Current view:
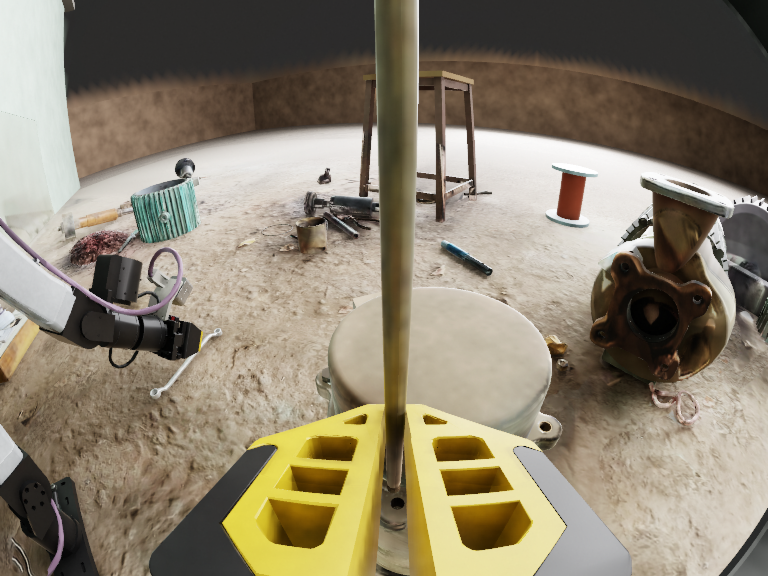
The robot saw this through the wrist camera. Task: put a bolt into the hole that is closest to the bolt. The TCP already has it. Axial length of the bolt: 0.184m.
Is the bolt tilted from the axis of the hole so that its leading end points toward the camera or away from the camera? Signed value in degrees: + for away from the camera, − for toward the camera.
8

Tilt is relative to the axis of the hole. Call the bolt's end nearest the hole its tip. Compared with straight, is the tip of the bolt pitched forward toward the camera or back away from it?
The tip is pitched back away from the camera.

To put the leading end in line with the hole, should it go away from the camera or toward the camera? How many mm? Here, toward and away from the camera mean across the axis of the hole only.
toward, 3.7 mm

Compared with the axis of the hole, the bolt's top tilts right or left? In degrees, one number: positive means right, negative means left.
0
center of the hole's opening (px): [397, 503]
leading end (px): [393, 487]
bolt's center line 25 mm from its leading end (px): [394, 466]
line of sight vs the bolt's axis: 18 degrees
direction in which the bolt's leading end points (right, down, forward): [0.02, 0.78, 0.62]
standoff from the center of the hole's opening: 8.2 mm
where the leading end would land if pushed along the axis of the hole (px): [393, 496]
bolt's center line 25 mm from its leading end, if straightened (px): [393, 457]
